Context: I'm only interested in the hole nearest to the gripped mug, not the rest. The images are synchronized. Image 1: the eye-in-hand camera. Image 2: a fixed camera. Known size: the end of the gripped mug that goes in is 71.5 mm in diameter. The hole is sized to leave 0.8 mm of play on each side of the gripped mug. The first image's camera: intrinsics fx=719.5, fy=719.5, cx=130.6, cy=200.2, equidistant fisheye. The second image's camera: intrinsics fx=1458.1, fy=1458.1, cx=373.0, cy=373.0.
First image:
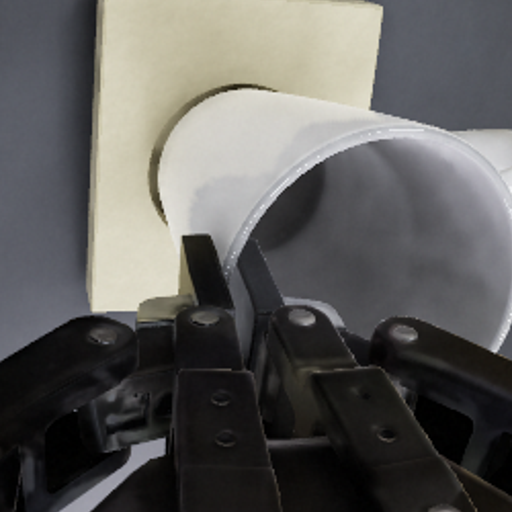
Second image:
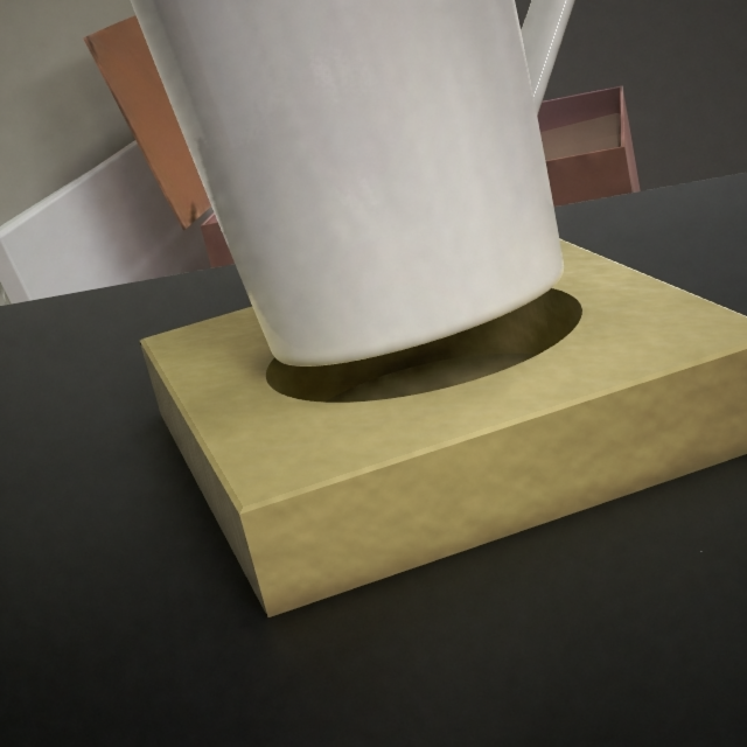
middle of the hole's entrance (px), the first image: (237, 171)
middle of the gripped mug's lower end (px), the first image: (242, 174)
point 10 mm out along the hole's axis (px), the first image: (244, 180)
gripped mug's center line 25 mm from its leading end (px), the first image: (260, 190)
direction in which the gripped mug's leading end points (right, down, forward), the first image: [-0.11, -0.27, 0.96]
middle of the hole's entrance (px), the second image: (422, 338)
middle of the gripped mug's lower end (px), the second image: (419, 314)
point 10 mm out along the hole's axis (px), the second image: (413, 297)
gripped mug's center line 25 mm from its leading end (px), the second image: (387, 209)
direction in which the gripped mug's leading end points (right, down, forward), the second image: [0.29, 0.93, 0.22]
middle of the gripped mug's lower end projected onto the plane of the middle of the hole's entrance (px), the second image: (424, 336)
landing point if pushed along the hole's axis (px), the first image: (238, 169)
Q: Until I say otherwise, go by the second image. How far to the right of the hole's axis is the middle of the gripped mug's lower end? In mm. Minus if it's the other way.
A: 0.4
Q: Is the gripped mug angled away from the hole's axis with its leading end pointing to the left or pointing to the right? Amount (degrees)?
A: right, 4°
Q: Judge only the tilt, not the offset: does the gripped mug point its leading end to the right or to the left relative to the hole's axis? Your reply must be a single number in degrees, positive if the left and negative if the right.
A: -4
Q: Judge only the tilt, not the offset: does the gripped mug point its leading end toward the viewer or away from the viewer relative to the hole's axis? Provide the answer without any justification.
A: toward
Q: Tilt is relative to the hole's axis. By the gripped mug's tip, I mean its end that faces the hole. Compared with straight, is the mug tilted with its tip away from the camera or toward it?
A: It's tilted with its tip toward the camera.
